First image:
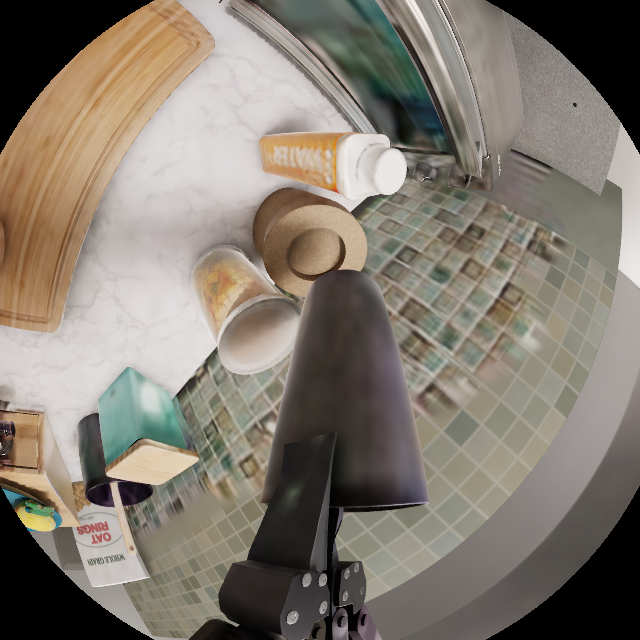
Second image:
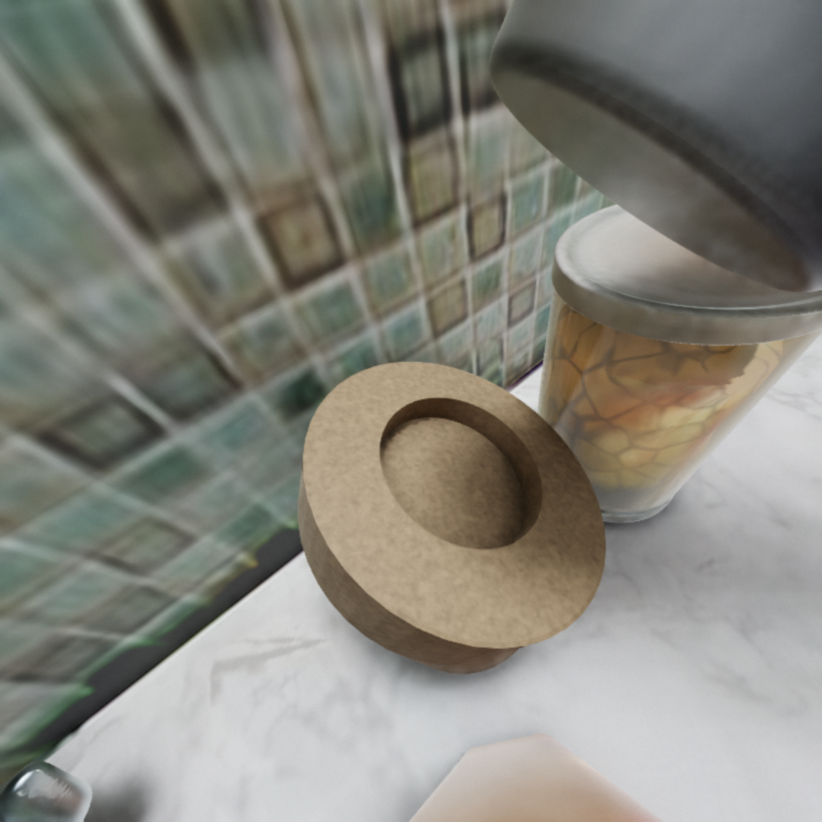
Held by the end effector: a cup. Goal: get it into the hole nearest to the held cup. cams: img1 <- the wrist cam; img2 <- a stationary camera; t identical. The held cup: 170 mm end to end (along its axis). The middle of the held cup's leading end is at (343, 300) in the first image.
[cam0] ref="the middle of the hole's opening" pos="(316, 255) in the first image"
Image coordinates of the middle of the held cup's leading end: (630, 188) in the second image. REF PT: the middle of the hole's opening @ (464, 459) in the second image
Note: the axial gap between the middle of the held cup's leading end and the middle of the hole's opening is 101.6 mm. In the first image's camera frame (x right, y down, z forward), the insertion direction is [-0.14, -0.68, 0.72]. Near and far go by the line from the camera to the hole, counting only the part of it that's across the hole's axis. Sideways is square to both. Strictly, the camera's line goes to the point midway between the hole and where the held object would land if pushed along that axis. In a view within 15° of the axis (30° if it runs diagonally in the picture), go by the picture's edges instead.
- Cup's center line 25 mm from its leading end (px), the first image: (344, 319)
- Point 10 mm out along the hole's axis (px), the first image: (317, 259)
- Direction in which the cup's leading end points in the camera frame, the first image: [0.05, -0.70, 0.71]
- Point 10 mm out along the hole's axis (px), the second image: (473, 446)
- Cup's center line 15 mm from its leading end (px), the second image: (709, 93)
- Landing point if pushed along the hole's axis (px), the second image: (442, 472)
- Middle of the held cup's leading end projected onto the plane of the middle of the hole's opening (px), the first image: (325, 250)
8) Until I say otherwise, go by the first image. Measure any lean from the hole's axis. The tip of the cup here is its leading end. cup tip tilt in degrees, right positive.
11
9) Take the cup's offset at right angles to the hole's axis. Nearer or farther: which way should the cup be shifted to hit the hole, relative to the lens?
Farther
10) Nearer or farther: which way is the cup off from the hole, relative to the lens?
Nearer
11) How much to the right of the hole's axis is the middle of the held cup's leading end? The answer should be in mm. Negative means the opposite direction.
13.2
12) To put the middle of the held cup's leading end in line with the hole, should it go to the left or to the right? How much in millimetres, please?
13.2 mm left
